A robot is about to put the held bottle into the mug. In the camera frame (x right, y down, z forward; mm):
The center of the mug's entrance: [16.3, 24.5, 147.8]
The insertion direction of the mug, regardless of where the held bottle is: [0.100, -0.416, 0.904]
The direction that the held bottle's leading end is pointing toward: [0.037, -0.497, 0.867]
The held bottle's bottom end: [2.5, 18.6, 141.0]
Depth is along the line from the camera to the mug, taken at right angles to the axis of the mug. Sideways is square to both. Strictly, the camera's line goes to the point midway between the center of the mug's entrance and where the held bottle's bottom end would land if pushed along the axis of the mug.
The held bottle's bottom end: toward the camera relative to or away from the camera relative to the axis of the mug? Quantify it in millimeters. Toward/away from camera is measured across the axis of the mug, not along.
Toward, 7.8 mm
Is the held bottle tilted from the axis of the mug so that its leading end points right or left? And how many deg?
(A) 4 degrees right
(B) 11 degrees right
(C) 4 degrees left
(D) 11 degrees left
C
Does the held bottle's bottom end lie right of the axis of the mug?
No
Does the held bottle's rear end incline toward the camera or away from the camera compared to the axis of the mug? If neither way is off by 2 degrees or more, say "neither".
Away
